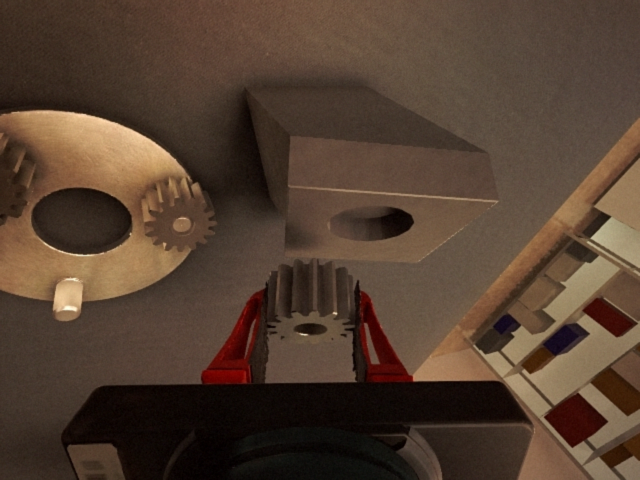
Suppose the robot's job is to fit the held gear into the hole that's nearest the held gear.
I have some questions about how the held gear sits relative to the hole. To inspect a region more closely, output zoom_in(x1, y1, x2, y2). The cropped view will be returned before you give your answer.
zoom_in(120, 110, 470, 460)
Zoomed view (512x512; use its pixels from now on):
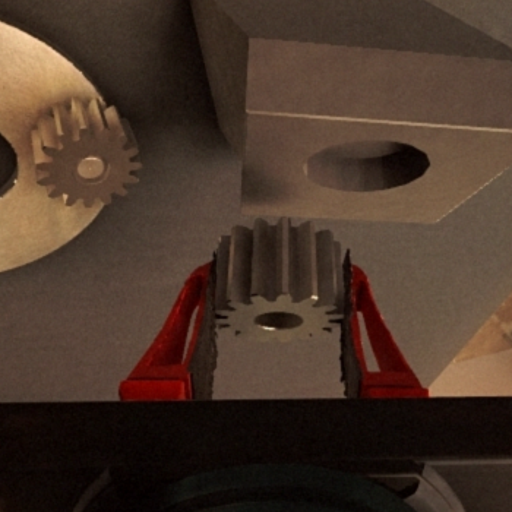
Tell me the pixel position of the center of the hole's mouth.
(365, 169)
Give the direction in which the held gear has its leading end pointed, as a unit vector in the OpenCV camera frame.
[-0.01, -0.81, 0.58]
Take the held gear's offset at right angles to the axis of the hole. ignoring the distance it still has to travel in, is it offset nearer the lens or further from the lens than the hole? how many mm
nearer the lens, 2.6 mm
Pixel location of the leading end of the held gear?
(279, 249)
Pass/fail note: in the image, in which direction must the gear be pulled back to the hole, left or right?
Right
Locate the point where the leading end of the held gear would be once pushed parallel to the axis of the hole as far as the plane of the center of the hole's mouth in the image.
(280, 167)
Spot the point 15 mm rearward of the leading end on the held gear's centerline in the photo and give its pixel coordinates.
(278, 290)
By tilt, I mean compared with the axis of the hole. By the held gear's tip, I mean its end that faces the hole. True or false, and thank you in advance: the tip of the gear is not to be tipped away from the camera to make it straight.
True
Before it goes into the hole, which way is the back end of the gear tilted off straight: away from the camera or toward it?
The back end is tilted 14° toward the camera.
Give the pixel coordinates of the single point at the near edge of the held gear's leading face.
(272, 216)
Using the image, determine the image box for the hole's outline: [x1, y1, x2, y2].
[303, 140, 429, 191]
